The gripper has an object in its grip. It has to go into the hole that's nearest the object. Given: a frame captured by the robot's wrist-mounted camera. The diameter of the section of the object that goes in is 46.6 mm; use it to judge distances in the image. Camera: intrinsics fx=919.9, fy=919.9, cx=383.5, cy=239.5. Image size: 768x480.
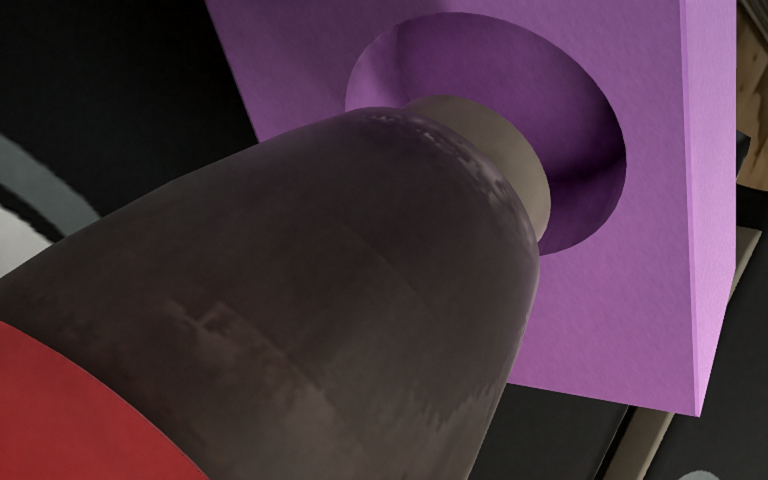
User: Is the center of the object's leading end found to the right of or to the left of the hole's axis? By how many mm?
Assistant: 0.9 mm right

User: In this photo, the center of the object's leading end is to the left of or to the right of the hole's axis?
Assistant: right

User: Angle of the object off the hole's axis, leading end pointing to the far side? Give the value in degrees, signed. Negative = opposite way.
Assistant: 1

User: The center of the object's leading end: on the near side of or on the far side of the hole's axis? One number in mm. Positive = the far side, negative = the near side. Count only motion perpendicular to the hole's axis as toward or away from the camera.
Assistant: -2.9

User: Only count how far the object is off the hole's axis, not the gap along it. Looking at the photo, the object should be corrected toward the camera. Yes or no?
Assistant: No

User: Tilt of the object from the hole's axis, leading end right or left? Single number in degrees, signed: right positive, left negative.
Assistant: 10

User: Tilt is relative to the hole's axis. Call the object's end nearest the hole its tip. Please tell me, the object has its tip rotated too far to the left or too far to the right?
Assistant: Too far to the right.

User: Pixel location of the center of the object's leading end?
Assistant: (465, 179)

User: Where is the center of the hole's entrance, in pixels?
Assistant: (478, 146)

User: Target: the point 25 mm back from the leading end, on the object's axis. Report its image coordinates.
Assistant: (384, 261)

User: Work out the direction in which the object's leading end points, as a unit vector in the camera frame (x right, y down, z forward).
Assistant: [0.54, -0.54, 0.65]

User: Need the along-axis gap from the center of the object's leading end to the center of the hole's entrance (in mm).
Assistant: 11.9

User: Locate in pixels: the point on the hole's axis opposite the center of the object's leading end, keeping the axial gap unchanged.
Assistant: (454, 186)
